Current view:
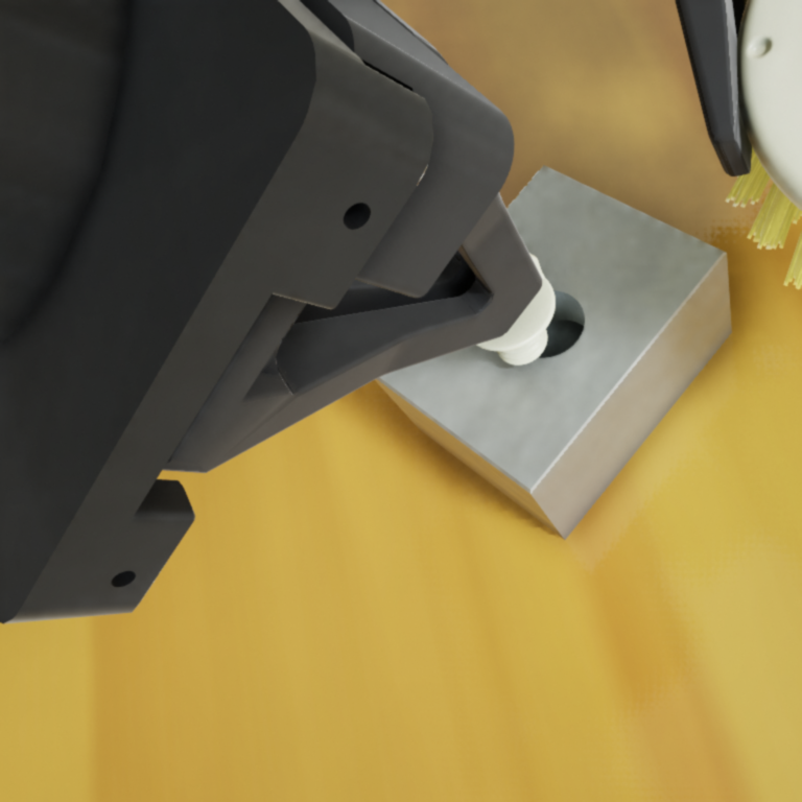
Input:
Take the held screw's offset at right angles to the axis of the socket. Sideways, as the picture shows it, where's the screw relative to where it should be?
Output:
Too far left
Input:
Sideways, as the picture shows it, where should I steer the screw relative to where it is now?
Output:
Further right
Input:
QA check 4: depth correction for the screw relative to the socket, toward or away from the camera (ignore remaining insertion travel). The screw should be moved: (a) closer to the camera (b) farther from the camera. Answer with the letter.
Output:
b
